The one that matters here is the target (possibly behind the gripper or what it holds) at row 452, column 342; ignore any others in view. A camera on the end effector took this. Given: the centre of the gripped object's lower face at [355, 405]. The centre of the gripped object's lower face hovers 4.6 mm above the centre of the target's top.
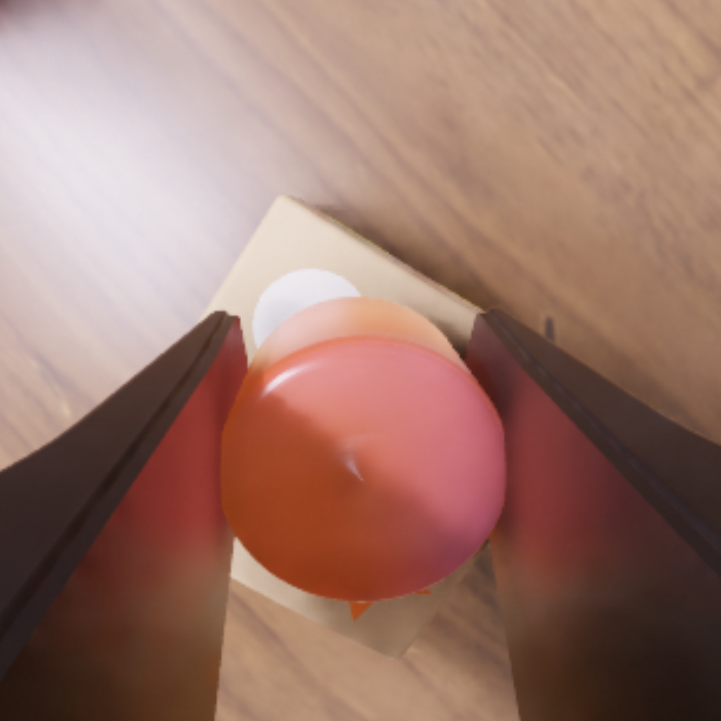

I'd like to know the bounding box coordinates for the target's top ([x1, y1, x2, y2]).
[89, 189, 599, 665]
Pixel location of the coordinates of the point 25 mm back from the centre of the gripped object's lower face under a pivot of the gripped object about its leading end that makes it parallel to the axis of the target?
[364, 475]
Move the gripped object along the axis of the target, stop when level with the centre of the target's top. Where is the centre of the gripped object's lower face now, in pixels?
[354, 396]
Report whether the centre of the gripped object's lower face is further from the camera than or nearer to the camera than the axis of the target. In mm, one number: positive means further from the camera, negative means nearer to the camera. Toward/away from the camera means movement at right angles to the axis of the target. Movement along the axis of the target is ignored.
-7.4
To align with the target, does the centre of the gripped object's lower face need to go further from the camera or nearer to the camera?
further
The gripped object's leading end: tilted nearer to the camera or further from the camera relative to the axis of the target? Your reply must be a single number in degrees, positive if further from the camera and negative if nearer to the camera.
-1.3
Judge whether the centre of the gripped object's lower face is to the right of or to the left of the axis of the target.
right
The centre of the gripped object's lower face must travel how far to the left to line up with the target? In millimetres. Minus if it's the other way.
2.2
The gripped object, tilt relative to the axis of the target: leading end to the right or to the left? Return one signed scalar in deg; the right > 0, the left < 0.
0.1
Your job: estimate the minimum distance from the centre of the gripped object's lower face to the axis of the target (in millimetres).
7.7 mm
